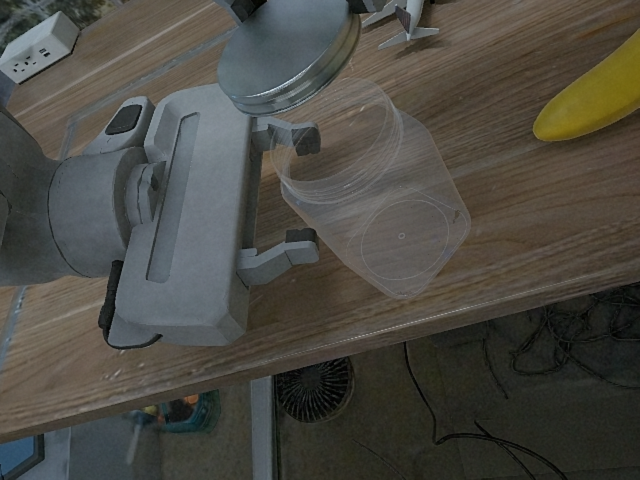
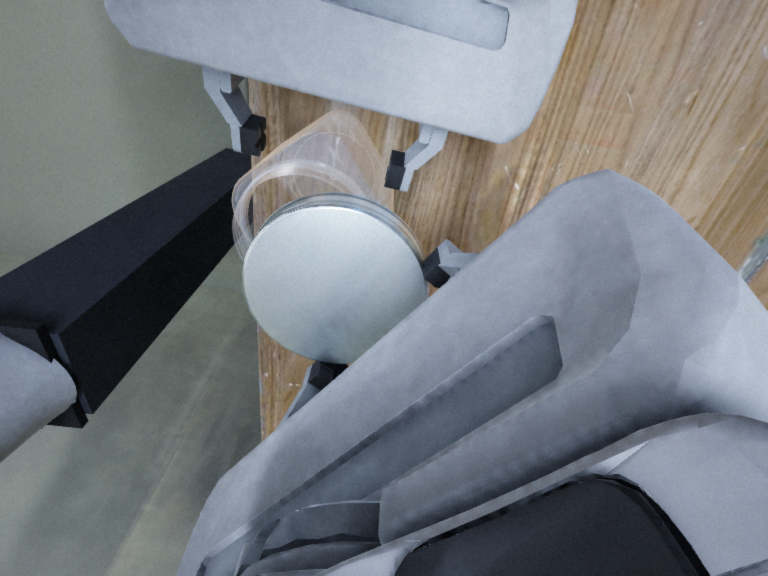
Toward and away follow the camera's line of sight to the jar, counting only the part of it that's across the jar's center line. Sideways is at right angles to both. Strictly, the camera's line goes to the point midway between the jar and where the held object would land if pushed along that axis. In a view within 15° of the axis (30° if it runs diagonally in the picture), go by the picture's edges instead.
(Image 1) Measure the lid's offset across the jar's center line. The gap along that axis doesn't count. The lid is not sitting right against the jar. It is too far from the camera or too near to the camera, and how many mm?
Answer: Too far from the camera, by 24 mm.
